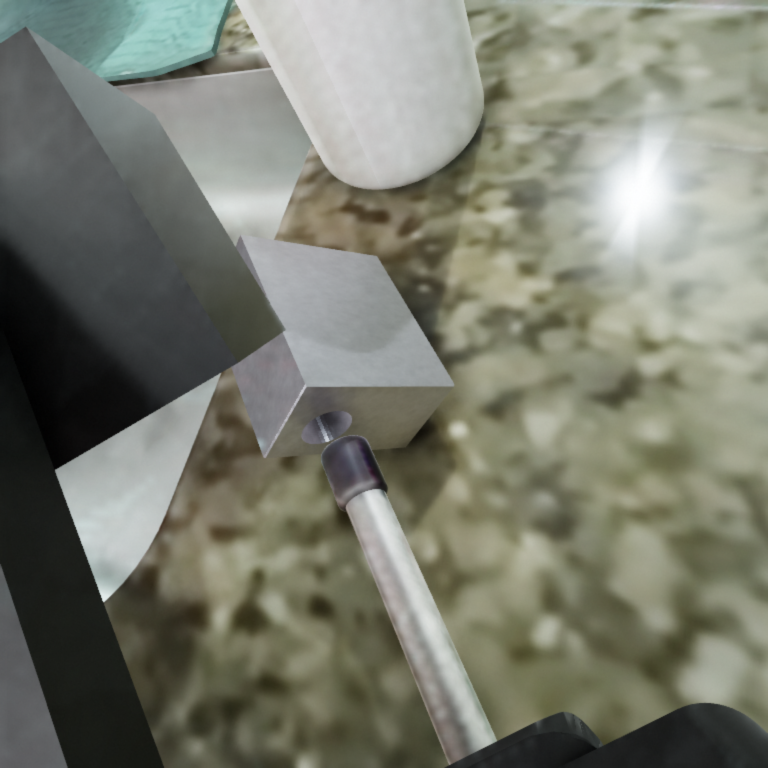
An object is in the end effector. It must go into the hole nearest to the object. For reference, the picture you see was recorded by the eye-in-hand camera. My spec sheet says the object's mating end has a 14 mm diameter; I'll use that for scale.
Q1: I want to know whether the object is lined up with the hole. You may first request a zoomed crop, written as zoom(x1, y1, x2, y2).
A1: zoom(230, 360, 490, 620)
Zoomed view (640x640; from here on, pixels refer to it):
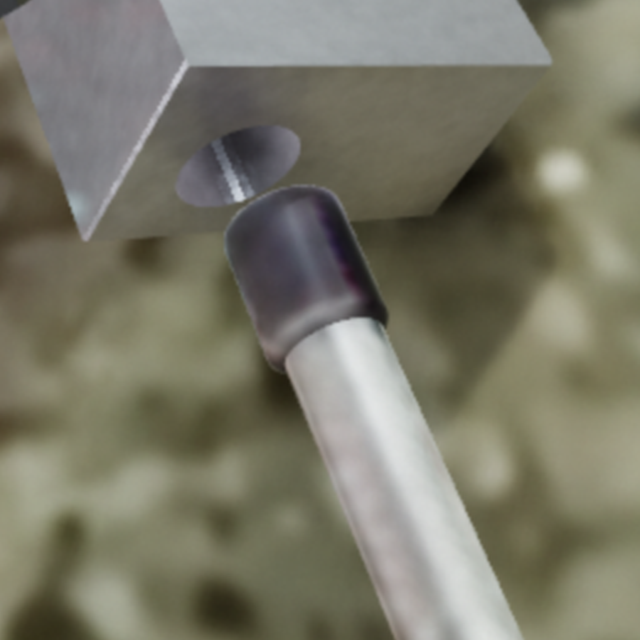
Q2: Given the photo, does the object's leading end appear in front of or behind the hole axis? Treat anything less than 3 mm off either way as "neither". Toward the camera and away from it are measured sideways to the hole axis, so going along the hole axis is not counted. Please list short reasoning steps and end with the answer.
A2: Leading end at [278, 217], hole at [238, 167]
Gap along the axis ≈ 5.9 mm
Pushed straight in, it lands at [260, 175]
Its miss has a component of 16.8 px away from the viewer
Scale that way ≈ 4.4 px/mm
Offset = 16.8 / 4.4 = 3.8 mm
Final answer: behind
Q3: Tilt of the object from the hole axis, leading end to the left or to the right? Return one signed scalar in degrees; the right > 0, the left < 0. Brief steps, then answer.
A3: Leading end at [278, 217]
30 mm back along its center line: [377, 454]
If it were straight, that would be at [384, 454]
The difference has a component of 6.1 px to the left
At about 9.84 px/mm, that's 6.1 / 9.84 = 0.6 mm
Its tail end leans asin(0.6 / 30) = 1° that way, so its leading end points to the right
Final answer: +1
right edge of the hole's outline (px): [299, 140]
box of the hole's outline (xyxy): [175, 125, 300, 207]
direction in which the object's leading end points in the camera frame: [-0.37, -0.75, 0.55]
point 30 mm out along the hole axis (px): [340, 399]
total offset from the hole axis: 4.2 mm
